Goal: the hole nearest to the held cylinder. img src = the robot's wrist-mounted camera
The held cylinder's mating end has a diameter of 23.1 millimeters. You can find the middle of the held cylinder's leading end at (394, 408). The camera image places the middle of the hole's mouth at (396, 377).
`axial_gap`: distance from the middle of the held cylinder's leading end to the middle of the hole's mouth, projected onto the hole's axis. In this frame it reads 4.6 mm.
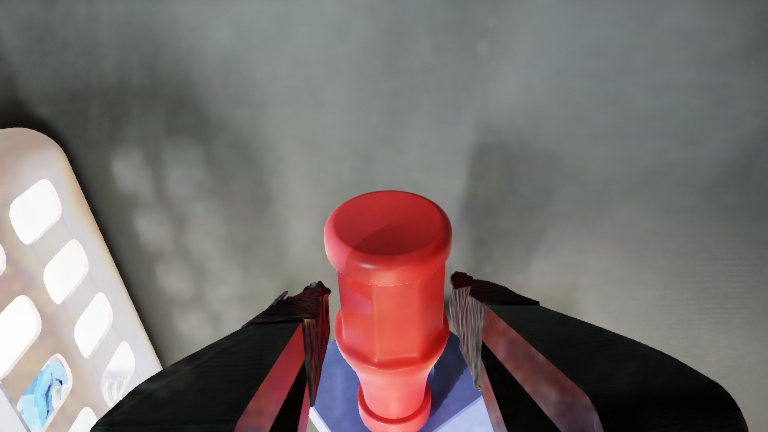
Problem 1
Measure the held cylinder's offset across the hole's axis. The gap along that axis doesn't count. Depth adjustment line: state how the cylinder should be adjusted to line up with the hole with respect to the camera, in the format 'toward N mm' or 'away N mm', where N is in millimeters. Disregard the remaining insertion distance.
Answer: away 18 mm

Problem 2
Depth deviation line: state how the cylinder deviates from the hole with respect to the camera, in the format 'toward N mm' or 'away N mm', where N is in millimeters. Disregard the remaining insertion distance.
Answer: toward 18 mm

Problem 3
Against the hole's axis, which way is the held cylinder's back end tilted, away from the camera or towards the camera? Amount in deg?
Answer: Towards, 13 degrees
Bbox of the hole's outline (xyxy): [359, 350, 434, 408]
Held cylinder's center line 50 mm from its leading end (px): (390, 296)
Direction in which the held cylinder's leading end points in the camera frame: [0.03, 0.81, 0.59]
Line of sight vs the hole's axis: 49 degrees
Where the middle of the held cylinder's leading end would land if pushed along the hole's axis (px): (398, 418)
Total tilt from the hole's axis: 18 degrees
